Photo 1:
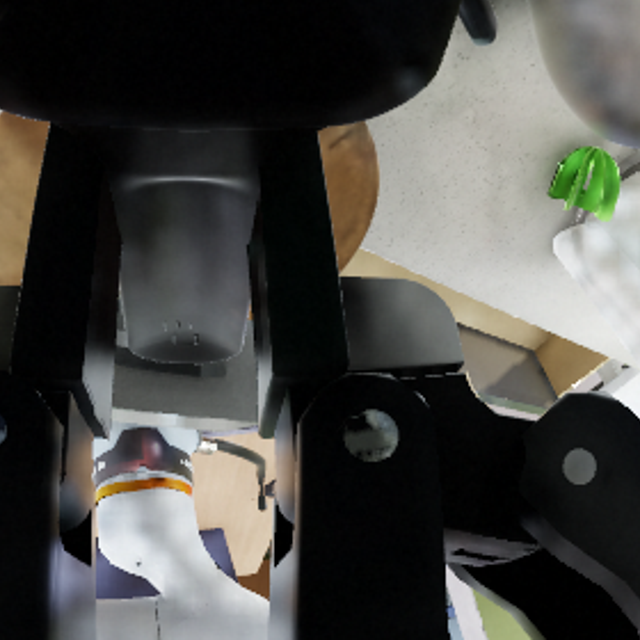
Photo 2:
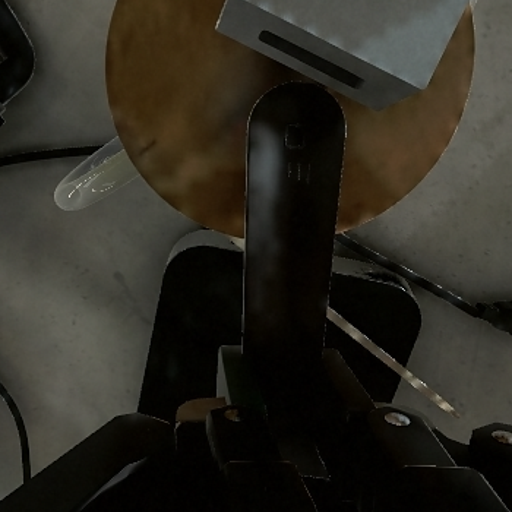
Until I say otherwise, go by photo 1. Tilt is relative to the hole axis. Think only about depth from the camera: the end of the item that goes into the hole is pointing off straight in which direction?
Away from the camera

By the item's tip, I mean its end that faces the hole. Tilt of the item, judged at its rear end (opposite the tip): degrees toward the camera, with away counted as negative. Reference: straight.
19.4°

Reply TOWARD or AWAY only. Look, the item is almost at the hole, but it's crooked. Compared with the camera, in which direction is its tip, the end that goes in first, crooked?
AWAY

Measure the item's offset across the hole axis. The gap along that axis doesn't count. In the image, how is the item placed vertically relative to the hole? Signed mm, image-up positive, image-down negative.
-1.5 mm

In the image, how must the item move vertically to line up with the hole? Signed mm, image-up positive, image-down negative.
+1.5 mm

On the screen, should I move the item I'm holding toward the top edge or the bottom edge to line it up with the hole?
top

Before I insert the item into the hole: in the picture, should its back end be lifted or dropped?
Dropped

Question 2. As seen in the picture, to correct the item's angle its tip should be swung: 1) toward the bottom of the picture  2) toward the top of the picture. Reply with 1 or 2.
2

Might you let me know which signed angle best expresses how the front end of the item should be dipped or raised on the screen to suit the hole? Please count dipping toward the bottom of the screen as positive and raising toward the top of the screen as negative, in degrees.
-12.5°
